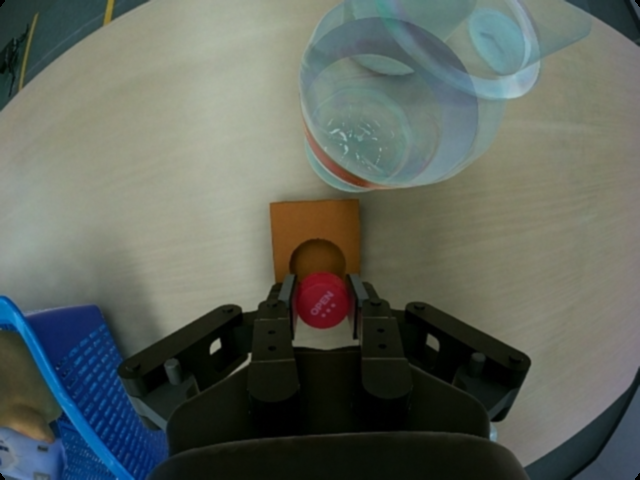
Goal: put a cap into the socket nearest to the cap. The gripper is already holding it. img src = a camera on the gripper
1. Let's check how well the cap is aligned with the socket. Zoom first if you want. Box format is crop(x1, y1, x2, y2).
crop(220, 200, 370, 350)
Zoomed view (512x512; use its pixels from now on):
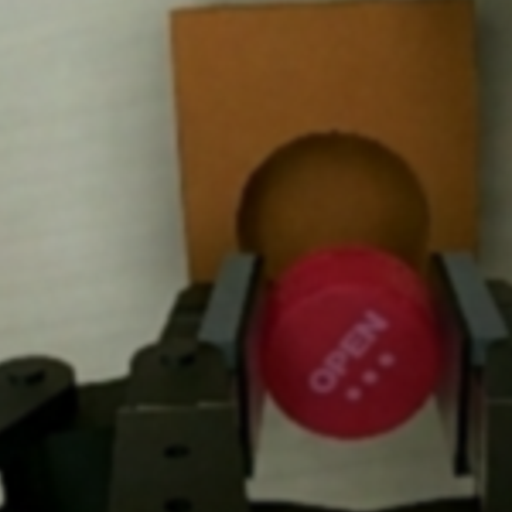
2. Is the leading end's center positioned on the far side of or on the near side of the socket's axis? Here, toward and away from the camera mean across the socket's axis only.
far side
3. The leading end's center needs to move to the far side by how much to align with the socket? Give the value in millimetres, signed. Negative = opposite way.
-13.3
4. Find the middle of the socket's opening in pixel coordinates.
(333, 227)
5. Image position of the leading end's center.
(348, 325)
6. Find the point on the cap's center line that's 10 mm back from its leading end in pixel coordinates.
(350, 352)
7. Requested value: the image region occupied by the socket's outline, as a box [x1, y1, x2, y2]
[236, 131, 430, 318]
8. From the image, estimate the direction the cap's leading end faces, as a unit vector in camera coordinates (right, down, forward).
[-0.01, -0.23, 0.97]
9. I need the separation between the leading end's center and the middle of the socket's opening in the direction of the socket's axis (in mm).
14.5
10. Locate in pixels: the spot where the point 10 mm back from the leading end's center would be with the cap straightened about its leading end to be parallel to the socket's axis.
(350, 348)
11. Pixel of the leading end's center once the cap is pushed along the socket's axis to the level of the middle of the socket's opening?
(346, 297)
